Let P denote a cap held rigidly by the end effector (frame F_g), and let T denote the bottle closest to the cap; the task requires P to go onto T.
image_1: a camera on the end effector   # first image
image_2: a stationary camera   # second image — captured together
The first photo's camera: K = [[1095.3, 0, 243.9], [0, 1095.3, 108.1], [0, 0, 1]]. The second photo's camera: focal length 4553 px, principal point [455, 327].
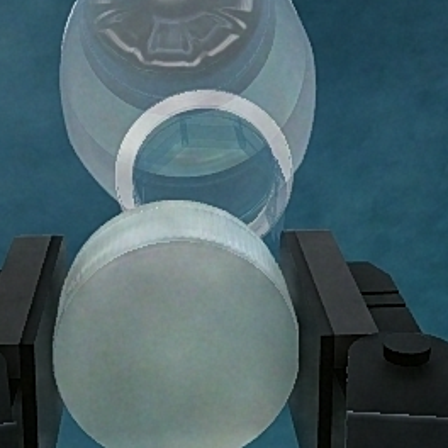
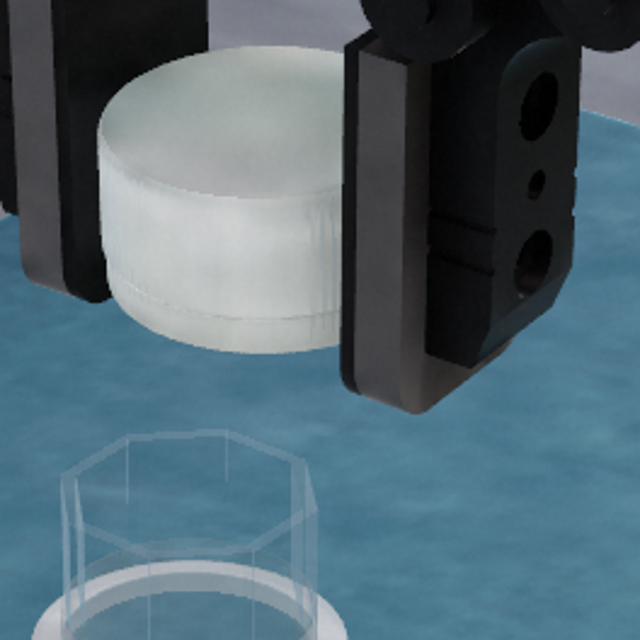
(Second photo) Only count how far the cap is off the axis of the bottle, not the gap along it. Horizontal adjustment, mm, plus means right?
-8 mm

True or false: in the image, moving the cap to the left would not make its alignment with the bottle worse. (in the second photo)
True

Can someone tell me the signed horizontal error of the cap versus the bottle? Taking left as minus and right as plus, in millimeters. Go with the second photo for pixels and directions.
+8 mm

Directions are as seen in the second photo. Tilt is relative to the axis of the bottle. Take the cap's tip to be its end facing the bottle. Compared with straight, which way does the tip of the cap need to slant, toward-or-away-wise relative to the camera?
Toward the camera

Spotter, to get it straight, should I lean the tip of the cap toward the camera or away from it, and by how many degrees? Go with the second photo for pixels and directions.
Toward the camera, 2°
